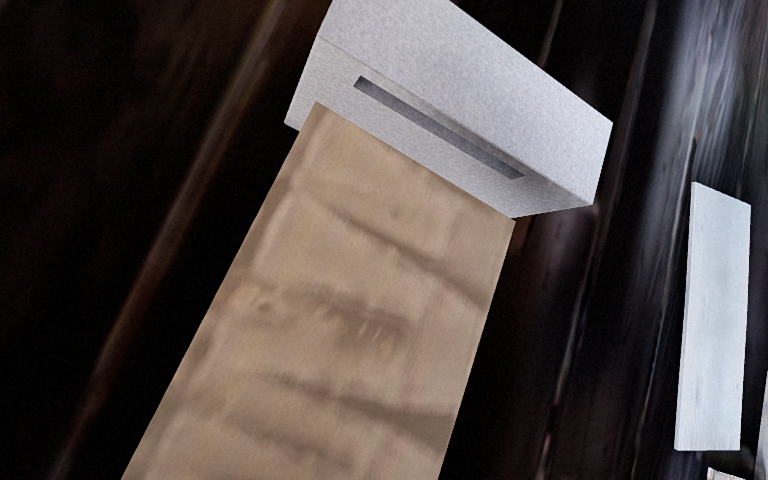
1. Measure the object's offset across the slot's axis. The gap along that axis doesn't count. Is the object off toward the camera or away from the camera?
toward the camera
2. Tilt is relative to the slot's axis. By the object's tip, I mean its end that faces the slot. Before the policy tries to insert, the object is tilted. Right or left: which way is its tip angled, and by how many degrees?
Right, 2 degrees
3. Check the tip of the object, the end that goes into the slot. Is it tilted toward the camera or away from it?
Away from it
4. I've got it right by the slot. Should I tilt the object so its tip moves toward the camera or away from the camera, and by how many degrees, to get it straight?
Tip toward the camera, 4°
